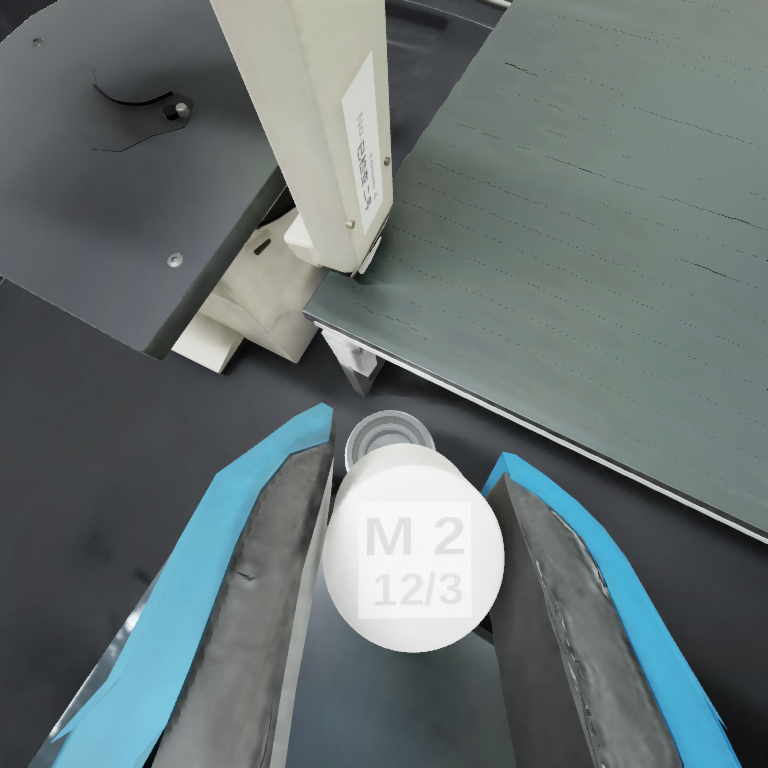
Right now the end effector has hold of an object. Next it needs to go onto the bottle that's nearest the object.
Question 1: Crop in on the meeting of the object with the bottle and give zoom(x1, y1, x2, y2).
zoom(180, 380, 490, 690)
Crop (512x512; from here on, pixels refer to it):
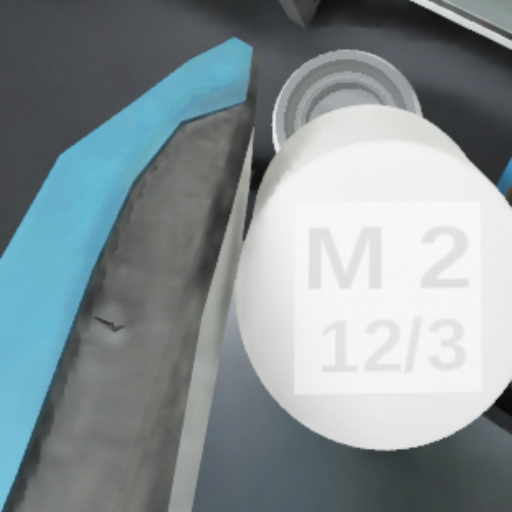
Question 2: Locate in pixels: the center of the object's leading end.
(369, 220)
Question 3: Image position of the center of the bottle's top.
(345, 120)
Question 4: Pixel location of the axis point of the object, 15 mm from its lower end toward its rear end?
(378, 255)
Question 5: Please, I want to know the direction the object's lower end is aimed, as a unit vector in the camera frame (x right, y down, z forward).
[-0.03, 0.05, 1.00]
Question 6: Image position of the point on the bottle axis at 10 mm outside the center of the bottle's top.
(344, 118)
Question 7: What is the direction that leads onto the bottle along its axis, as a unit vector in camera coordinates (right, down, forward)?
[0.03, 0.26, 0.97]
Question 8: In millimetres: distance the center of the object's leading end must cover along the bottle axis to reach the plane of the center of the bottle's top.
Can't tell exactly from nearly end-on: about 28 to 42 mm. A look from the side would help.
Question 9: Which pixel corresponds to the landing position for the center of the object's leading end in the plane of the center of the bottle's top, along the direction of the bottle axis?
(366, 202)
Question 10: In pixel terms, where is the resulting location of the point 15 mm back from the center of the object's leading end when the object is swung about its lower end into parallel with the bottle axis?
(372, 233)
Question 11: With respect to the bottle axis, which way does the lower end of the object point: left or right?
left
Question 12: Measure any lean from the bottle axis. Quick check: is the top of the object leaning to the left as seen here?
No.
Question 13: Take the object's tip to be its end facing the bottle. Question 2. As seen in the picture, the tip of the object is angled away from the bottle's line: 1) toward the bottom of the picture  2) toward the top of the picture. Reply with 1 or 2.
2
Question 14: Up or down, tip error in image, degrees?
Up 12°
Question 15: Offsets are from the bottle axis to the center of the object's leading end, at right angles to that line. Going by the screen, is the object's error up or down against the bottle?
The error is down on the screen.
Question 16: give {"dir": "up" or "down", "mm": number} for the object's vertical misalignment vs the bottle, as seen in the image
{"dir": "down", "mm": 18.9}
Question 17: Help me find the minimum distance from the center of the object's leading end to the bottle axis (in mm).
19.5
